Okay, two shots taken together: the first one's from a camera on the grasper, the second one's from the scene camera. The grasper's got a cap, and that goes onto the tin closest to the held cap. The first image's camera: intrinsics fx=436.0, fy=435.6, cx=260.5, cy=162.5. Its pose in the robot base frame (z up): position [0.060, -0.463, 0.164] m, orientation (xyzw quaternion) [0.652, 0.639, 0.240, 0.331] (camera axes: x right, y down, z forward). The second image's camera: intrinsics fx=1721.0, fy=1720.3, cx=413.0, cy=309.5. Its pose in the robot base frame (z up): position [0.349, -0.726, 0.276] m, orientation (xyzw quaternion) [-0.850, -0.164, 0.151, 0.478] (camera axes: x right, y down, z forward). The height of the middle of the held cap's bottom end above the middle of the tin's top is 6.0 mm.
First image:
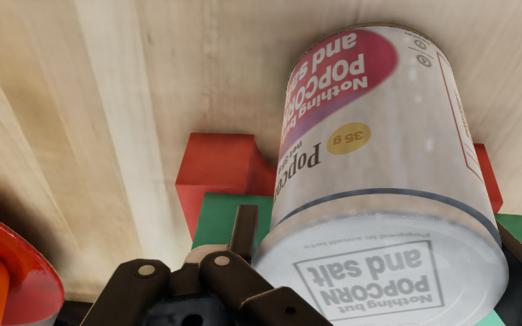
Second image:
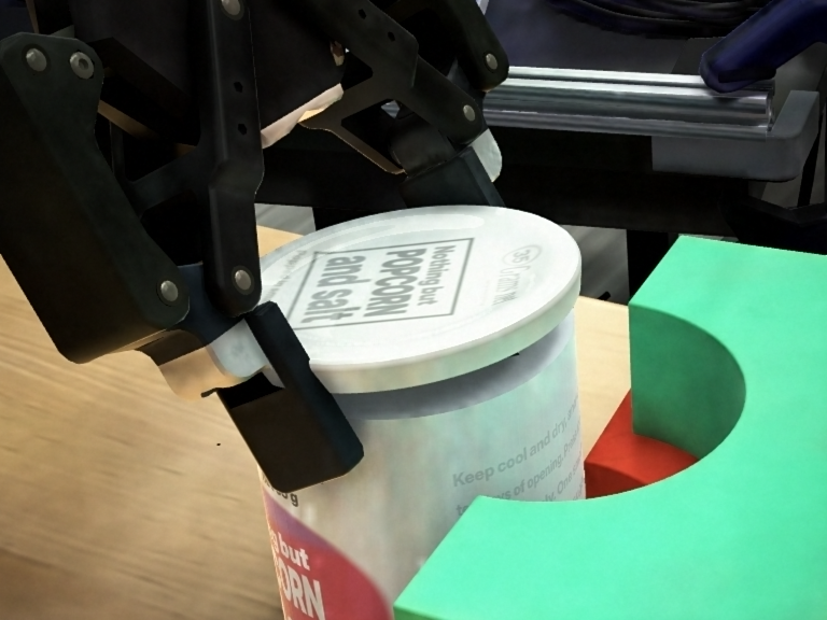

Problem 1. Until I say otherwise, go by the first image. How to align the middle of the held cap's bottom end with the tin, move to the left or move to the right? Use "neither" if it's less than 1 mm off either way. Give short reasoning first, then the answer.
Leading end at (370, 275), tin at (378, 258)
Gap along the axis ≈ 6.0 mm
Pushed straight on, it lands at (369, 259)
Its miss has a component of 9.5 px to the left
Scale that way ≈ 3.07 px/mm
Offset = 9.5 / 3.07 = 3.1 mm
Answer: right
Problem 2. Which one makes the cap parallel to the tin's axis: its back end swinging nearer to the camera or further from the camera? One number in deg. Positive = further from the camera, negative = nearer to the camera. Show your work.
If it were straight, the cap would be seen about 62° from end-on
It's seen about 57° from end-on
Its back end leans 62 - 57 = 5° nearer to the camera, so its leading end points further from the camera
Answer: +5
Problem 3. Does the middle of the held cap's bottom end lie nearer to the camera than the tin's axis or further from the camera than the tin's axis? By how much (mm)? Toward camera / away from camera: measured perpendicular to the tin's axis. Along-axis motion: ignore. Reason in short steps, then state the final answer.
The first image: leading end at (370, 275), tin at (378, 258)
The second image: leading end at (401, 307), tin at (404, 323)
Let g be the gap along the axis, d the offset away from the first image's camera, and s the offset to the right in the first image
s ≈ -3.1 mm
In the first image it looks 5.6 mm out along the axis: 0.86 g + 0.51 d + 0.01 s = 5.6
In the second image it looks -0.3 mm across the axis (right is positive): 0.94 d + 0.34 s = -0.3
Solving: g = 6.1 mm, d = 0.8 mm
Answer: 0.8 mm further
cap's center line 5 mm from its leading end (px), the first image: (372, 289)
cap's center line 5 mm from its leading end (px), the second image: (397, 286)
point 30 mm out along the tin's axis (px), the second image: (390, 200)
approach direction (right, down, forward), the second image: [0.10, 0.86, 0.50]
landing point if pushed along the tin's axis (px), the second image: (404, 330)
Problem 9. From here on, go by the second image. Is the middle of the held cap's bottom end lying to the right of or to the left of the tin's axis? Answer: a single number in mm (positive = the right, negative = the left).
-0.3
